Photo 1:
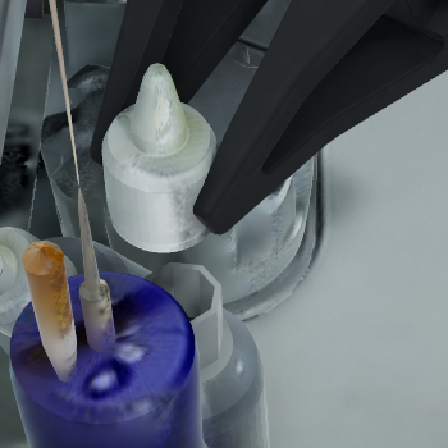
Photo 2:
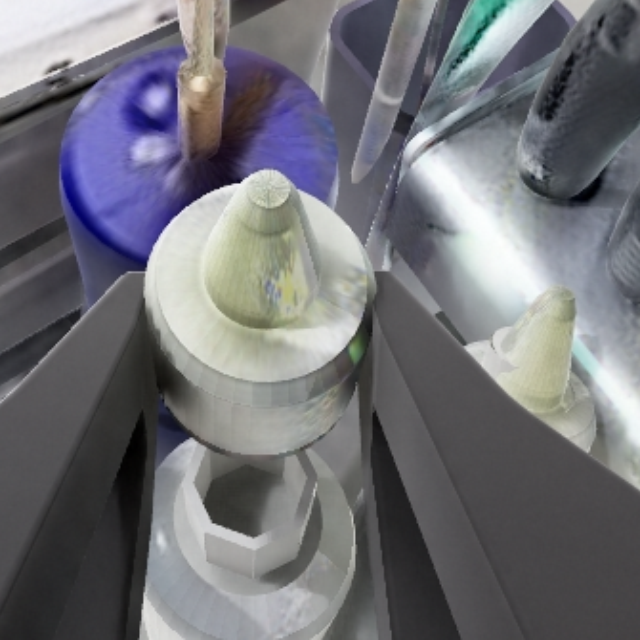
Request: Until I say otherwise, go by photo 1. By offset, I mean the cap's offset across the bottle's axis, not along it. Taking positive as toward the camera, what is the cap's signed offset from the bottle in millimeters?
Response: +3 mm

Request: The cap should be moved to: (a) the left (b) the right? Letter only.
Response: b

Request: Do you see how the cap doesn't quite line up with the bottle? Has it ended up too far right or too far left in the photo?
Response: It's ended up too far left.
